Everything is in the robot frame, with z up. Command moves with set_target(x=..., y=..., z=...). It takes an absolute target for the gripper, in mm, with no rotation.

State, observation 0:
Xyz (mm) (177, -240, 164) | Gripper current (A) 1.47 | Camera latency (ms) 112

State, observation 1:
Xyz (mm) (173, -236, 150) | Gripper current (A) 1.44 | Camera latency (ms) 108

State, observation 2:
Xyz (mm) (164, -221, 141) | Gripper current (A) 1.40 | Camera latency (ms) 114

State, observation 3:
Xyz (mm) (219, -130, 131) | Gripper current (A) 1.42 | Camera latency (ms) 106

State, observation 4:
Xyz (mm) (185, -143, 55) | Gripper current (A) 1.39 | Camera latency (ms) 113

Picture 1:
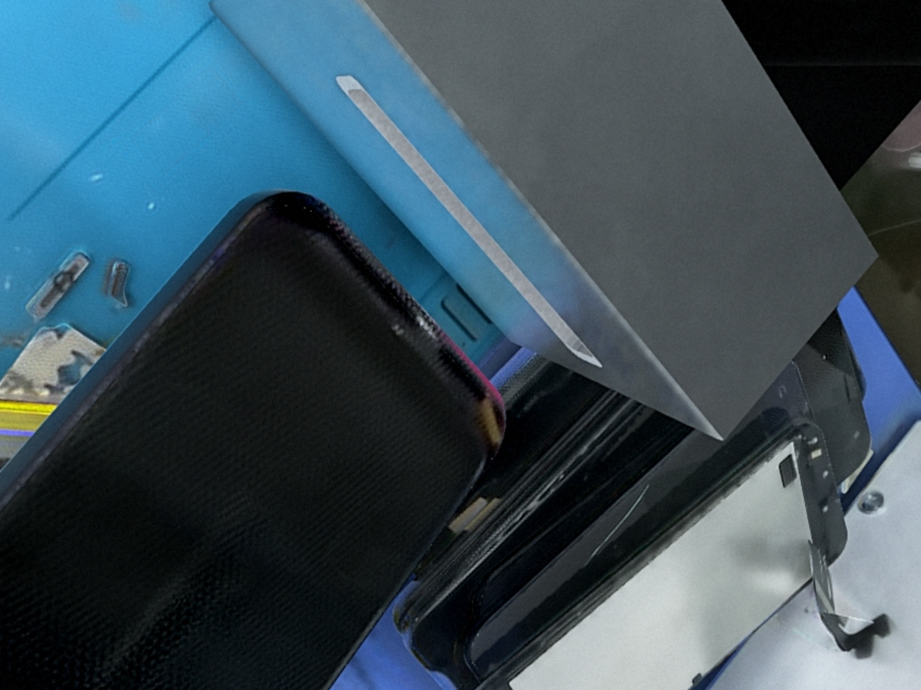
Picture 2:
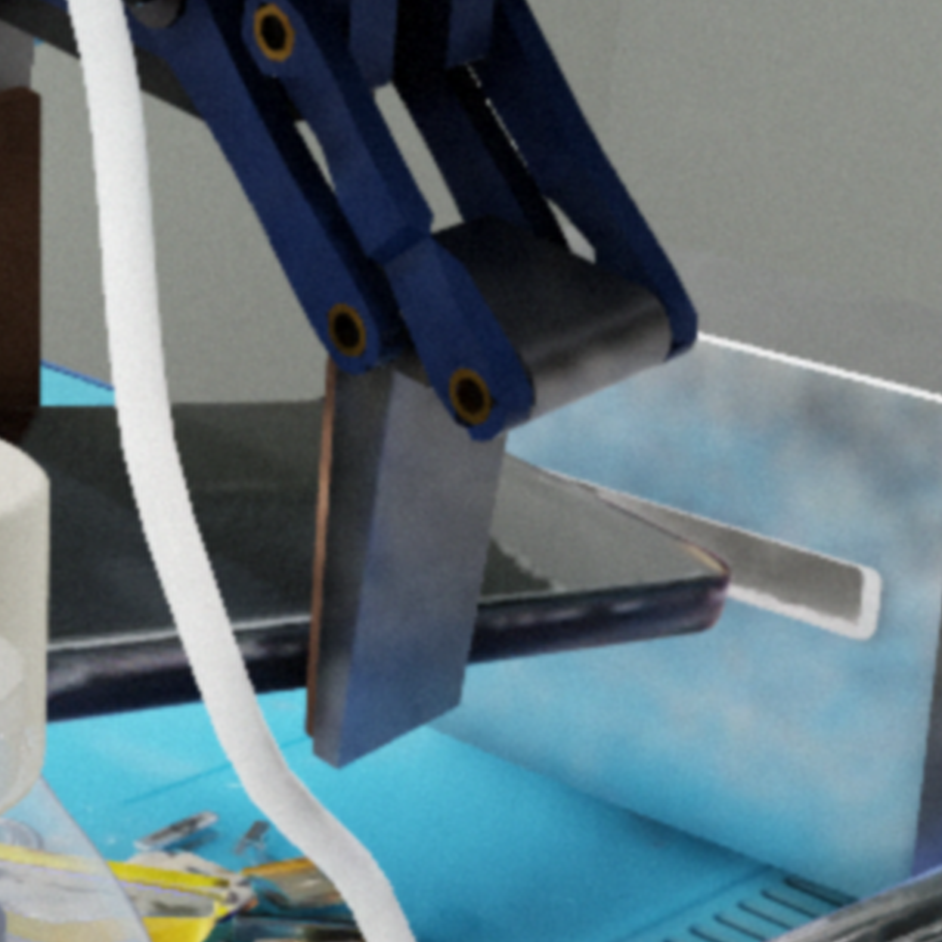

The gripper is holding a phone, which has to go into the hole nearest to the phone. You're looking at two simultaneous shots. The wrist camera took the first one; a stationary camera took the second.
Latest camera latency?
113 ms
